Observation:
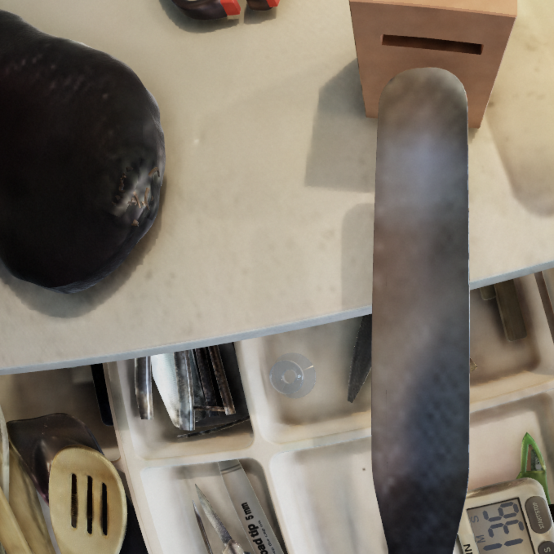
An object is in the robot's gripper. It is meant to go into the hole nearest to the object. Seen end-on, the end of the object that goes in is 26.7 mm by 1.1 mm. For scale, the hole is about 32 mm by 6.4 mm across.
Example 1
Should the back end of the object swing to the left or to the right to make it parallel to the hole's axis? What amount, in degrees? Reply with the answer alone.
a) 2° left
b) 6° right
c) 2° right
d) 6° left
d

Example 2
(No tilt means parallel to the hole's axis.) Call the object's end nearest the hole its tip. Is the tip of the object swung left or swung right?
It's swung left.
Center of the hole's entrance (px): (431, 44)

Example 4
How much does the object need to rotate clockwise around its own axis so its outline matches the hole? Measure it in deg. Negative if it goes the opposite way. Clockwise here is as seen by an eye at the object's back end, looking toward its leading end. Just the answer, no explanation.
14

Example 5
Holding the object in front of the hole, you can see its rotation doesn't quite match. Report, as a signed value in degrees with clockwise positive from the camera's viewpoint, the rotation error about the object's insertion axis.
-14 degrees

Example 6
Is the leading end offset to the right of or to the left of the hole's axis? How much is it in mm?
Left, 2 mm

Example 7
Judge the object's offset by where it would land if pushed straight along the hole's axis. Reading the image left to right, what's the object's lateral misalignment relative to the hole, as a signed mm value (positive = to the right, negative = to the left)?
-2 mm

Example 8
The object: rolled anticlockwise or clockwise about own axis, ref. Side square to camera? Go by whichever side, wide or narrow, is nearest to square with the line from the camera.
Anticlockwise
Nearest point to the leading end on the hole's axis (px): (428, 73)
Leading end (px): (421, 68)
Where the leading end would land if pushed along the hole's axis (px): (425, 38)
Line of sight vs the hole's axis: 57°

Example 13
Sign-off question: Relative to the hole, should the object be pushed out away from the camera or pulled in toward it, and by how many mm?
Out away from the camera, 3 mm

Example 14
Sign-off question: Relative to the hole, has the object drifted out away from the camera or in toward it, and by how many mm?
In toward the camera, 3 mm
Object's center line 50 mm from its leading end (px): (421, 238)

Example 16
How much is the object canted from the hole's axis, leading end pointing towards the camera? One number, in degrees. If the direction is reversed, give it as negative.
8
